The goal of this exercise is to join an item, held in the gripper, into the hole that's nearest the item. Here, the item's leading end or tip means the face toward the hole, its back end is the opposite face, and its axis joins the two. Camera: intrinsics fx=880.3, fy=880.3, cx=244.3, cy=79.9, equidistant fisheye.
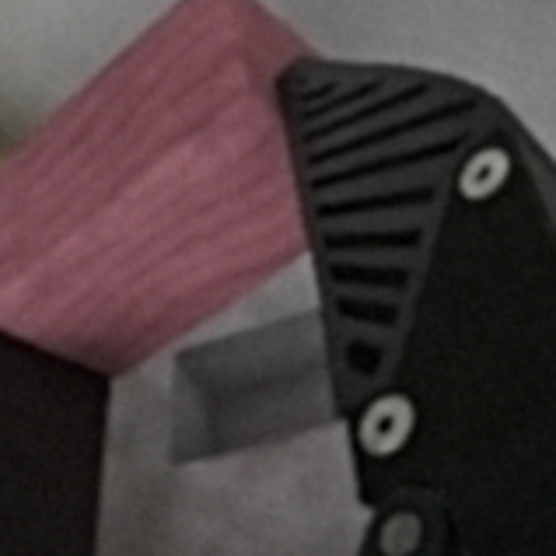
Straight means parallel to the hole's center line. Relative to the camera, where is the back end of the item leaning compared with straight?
Toward the camera
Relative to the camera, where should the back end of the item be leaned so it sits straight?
Away from the camera
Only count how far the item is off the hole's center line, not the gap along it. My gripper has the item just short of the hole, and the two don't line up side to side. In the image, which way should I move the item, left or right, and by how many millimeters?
Right, 2.9 mm
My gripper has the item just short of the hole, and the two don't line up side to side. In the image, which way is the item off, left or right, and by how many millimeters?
Left, 2.9 mm
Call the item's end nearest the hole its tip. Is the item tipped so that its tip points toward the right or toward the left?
Its tip points toward the right.
